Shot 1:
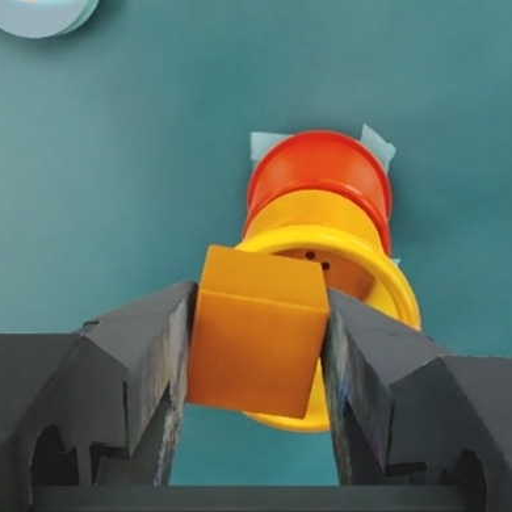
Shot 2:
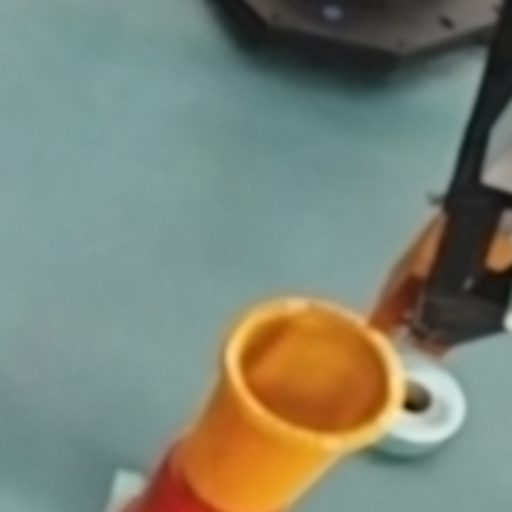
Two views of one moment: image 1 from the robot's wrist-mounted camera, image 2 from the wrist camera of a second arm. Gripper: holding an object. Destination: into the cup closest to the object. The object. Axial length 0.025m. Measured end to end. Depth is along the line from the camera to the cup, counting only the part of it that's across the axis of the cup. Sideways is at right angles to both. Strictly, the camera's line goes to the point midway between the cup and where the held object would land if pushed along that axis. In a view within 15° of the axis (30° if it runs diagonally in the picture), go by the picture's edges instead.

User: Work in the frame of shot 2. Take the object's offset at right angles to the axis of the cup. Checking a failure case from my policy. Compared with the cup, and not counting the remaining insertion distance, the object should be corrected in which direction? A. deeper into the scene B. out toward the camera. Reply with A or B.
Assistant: B

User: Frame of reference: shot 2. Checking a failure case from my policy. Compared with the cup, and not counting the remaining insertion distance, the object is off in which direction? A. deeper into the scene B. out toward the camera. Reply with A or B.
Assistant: A

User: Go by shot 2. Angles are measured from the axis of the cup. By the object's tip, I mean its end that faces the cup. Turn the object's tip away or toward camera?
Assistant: toward

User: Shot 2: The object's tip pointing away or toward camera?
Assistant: away

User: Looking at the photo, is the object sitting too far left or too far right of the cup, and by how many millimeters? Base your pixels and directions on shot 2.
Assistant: Too far right, 14.0 mm

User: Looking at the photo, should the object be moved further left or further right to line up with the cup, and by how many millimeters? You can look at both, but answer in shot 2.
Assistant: Further left, 14.0 mm
